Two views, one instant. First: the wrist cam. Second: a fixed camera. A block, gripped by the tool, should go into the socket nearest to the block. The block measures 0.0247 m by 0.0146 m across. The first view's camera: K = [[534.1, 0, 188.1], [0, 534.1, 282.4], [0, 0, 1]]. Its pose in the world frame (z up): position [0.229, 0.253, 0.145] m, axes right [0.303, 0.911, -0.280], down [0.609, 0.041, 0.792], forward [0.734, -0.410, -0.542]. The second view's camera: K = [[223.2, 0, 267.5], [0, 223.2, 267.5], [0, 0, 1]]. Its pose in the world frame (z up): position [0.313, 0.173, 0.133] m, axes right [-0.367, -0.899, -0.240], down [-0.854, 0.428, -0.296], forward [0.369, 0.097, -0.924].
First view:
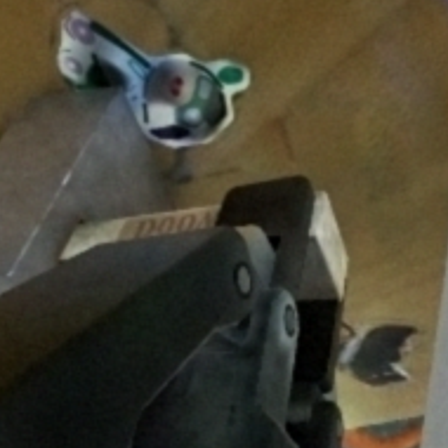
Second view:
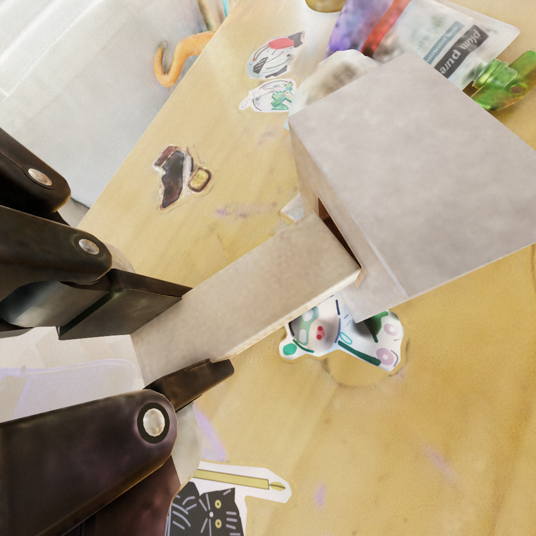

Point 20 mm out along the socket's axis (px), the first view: [145, 270]
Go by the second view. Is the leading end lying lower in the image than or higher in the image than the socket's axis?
Lower
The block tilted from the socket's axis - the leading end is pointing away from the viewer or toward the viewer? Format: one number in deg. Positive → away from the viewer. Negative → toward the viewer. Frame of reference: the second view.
1.8
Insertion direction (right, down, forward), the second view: [0.90, -0.43, -0.09]
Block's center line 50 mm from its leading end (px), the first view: [237, 256]
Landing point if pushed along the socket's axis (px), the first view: [85, 268]
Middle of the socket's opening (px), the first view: [90, 268]
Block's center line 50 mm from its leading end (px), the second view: [212, 324]
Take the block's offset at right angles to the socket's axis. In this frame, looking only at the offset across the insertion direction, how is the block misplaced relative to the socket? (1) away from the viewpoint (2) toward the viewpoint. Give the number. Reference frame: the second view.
2
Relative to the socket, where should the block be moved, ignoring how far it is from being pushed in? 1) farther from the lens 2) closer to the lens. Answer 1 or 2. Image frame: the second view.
1
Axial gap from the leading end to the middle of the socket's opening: 1.6 mm
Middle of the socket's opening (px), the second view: [336, 240]
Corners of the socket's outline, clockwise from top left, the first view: [81, 218], [117, 274], [98, 316], [57, 261]
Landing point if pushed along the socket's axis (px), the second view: [340, 243]
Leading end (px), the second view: [335, 245]
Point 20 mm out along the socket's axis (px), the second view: [284, 265]
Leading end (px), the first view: [90, 268]
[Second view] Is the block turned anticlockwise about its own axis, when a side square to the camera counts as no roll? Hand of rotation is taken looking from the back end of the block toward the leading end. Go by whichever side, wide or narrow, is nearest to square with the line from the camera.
Yes
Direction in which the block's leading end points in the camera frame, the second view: [0.84, -0.54, -0.06]
